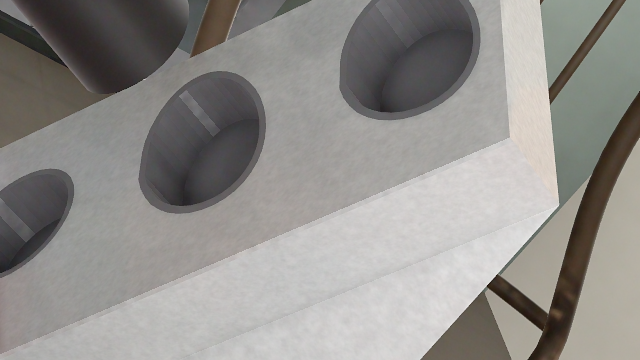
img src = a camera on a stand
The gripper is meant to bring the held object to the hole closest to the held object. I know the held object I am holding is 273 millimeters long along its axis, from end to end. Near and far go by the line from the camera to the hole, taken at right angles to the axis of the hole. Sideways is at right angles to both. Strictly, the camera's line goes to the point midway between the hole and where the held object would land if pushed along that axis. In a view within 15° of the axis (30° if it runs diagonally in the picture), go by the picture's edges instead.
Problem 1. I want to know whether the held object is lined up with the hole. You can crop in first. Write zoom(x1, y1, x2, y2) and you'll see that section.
zoom(0, 0, 360, 360)
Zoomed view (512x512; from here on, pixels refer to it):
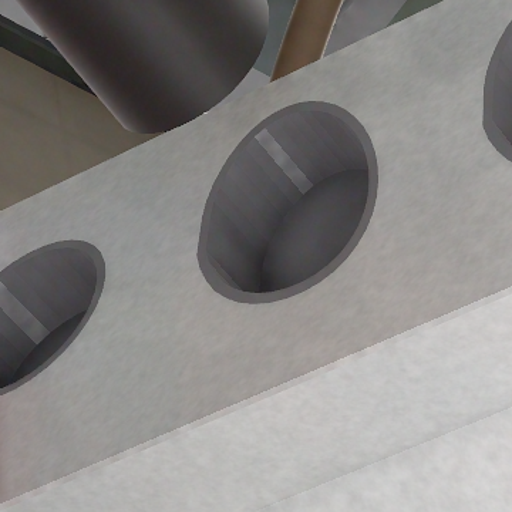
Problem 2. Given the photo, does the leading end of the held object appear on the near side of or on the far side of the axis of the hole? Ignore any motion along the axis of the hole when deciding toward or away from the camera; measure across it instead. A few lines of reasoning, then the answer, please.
Leading end at (196, 55), hole at (288, 198)
Gap along the axis ≈ 25.5 mm
Pushed straight in, it lands at (285, 160)
Its miss has a component of 30.5 px to the far side
Scale that way ≈ 3.14 px/mm
Offset = 30.5 / 3.14 = 9.7 mm
So: far side
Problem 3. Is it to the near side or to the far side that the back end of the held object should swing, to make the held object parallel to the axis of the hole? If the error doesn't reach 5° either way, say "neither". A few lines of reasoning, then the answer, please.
If it were straight, the held object would be seen about 62° from end-on
It's seen about 69° from end-on
Its back end leans 69 - 62 = 7° to the far side, so its leading end points to the near side
So: near side
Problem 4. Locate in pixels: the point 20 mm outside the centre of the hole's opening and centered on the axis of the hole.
(218, 116)
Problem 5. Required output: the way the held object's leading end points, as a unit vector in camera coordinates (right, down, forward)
[0.56, 0.69, 0.46]
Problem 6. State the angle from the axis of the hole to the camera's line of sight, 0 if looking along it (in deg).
59
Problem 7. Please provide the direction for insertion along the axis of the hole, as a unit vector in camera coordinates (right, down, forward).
[0.52, 0.64, 0.57]
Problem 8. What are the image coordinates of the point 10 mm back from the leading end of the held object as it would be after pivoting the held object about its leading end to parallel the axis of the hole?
(160, 13)
